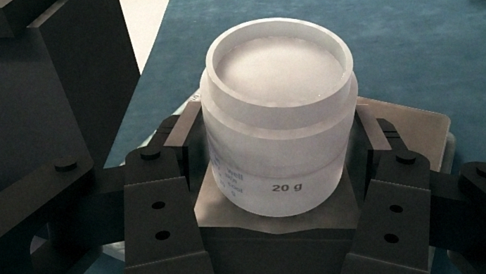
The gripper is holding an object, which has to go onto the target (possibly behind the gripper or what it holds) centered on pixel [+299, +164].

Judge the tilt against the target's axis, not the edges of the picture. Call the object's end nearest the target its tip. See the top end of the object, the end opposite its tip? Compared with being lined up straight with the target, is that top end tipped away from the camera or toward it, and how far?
Toward the camera, 6.1 degrees.

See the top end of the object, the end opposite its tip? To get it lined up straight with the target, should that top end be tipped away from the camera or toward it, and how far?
Away from the camera, 6.1 degrees.

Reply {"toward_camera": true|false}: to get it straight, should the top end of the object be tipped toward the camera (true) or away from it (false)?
{"toward_camera": false}

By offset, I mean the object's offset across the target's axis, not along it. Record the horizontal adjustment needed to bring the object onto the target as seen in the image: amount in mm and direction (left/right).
8.1 mm right

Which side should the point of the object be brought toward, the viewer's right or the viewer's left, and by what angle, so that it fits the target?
The viewer's right, 4.6°

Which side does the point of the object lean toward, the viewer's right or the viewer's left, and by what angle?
The viewer's left, 4.6°

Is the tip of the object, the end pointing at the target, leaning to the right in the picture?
No

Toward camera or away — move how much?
5.0 mm away from the camera.

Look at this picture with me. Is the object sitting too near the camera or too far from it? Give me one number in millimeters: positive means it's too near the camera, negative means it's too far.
+5.0 mm

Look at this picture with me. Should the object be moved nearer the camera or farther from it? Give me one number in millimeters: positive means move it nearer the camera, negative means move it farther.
-5.0 mm
